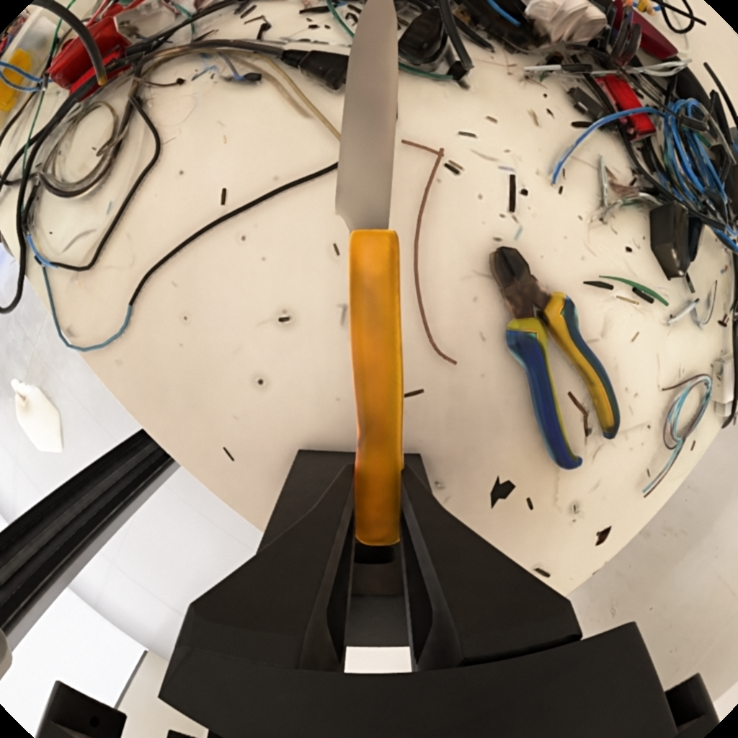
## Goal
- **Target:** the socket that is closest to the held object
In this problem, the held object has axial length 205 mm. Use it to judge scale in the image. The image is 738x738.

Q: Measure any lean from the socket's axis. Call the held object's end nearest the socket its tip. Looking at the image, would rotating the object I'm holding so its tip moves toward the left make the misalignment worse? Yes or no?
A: No
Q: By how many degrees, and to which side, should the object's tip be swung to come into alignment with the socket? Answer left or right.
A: 3 degrees, left
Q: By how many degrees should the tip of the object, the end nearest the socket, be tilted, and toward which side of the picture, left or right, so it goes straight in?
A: 3° to the left
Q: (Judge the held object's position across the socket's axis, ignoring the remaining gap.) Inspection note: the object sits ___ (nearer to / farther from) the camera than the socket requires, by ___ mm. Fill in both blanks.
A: Nearer to, 1.9 mm
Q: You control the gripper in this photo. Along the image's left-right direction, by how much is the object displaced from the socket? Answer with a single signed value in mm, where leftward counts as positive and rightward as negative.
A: -3.2 mm
